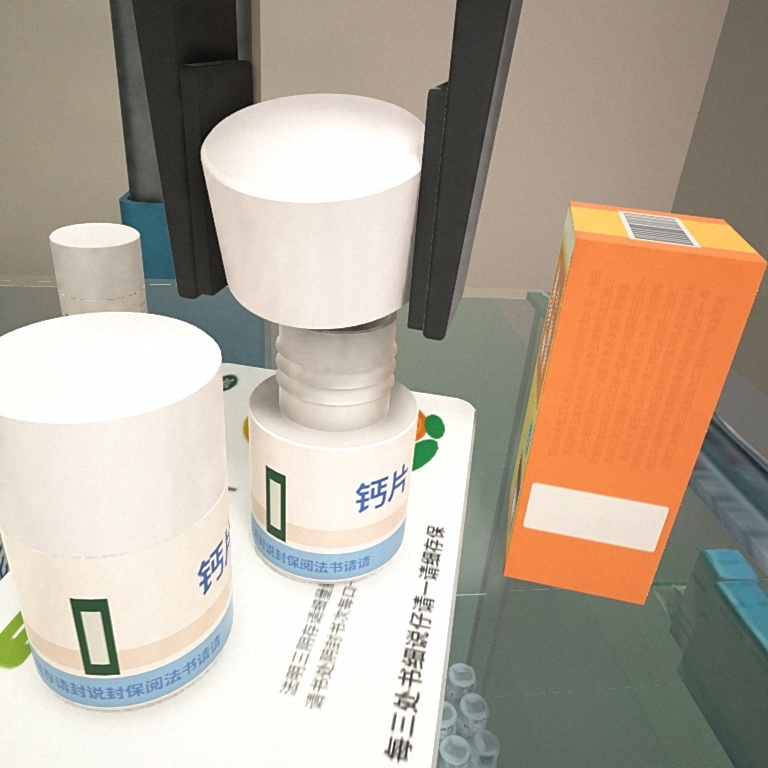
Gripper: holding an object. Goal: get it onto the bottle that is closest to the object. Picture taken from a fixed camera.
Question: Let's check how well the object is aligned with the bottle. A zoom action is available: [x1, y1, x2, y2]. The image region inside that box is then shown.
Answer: [100, 10, 490, 400]
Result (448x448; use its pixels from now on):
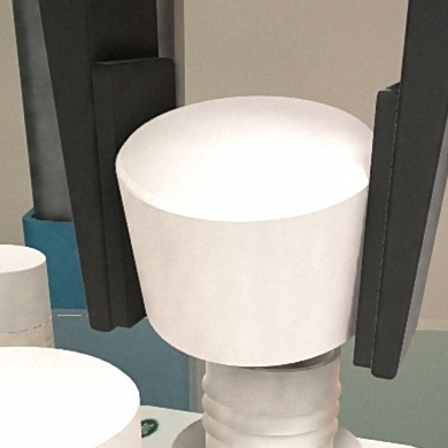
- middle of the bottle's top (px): (274, 344)
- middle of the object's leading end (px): (261, 293)
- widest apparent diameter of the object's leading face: 231 px
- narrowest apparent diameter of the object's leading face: 134 px
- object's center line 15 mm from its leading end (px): (255, 216)
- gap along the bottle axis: 12.5 mm
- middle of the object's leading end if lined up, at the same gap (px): (276, 281)
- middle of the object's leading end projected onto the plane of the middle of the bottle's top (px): (259, 359)
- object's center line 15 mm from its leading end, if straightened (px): (265, 206)
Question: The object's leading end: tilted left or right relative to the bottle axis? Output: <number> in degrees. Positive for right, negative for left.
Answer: +5
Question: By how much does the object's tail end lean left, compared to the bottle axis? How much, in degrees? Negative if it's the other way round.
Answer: +5
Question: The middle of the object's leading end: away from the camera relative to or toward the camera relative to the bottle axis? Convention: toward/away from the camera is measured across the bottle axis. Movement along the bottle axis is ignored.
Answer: toward
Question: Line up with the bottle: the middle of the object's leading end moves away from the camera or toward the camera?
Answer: away
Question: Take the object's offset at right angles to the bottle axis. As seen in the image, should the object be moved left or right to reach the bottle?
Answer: Right
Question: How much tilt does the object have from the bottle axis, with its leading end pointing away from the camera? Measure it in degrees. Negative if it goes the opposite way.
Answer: +17
